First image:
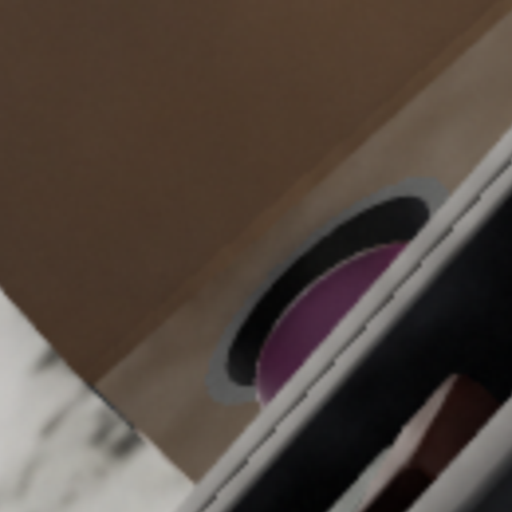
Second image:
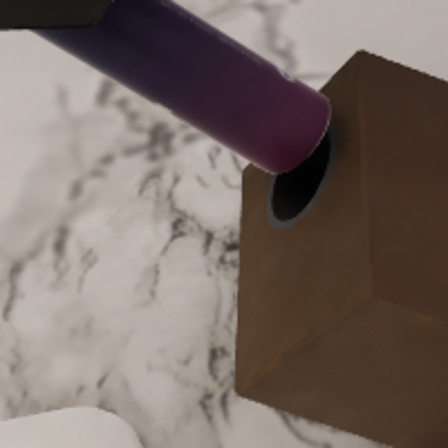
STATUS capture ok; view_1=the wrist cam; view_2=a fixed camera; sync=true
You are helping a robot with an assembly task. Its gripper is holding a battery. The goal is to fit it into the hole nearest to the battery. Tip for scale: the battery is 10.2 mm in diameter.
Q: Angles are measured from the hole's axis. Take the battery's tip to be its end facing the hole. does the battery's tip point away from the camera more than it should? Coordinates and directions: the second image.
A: yes

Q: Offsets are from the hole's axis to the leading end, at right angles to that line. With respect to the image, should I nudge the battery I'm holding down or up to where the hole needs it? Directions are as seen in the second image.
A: down

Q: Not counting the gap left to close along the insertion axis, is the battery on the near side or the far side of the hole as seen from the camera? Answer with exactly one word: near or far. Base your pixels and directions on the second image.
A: near

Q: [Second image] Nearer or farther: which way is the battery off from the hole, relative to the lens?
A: Nearer

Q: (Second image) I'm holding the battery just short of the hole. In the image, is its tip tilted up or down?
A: Down

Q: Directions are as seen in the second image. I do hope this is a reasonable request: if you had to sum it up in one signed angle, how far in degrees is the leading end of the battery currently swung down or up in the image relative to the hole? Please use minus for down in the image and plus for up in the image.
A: -10°

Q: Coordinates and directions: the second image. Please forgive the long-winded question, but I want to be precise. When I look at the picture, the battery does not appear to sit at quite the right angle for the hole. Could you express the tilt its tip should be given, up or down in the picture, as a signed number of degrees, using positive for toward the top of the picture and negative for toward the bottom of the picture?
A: +10°
